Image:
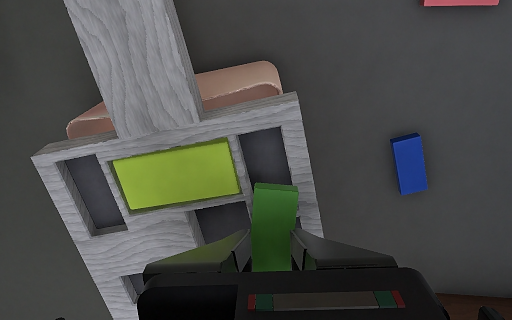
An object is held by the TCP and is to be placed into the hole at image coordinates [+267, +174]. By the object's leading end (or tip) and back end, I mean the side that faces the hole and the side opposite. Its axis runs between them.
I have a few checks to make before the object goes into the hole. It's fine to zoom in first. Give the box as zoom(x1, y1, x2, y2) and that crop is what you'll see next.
zoom(180, 80, 420, 320)
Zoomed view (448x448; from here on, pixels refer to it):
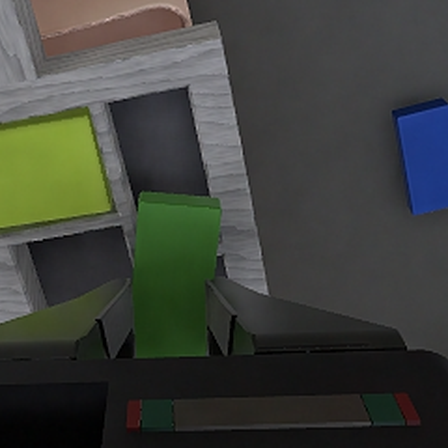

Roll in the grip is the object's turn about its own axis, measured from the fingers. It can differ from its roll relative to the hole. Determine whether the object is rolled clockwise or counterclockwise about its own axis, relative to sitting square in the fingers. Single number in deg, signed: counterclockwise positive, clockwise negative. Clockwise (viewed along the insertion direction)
-7

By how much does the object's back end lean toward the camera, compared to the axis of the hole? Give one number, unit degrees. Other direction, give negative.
8

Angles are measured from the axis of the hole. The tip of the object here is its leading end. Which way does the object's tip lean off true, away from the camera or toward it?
Away

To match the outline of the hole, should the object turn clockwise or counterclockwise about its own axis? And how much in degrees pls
counterclockwise, 16 degrees

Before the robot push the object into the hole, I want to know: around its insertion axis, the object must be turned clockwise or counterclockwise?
Counterclockwise

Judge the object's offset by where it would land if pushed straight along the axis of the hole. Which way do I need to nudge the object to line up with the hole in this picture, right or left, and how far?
Left, 2.0 mm

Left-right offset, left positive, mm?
-2.0 mm

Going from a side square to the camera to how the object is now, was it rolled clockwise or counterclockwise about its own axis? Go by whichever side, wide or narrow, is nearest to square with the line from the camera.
clockwise

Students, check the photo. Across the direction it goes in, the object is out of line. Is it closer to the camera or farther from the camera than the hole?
Farther

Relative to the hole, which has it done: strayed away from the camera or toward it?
away

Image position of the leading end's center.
(172, 276)

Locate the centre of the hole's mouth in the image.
(163, 175)

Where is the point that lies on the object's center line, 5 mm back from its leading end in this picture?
(172, 285)

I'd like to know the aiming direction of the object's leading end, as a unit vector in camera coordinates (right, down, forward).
[0.06, -0.29, 0.96]

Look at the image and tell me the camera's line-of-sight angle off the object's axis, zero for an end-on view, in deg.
27 degrees

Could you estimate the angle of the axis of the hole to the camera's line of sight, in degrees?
27 degrees

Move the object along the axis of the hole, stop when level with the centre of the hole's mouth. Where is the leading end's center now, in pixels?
(172, 232)
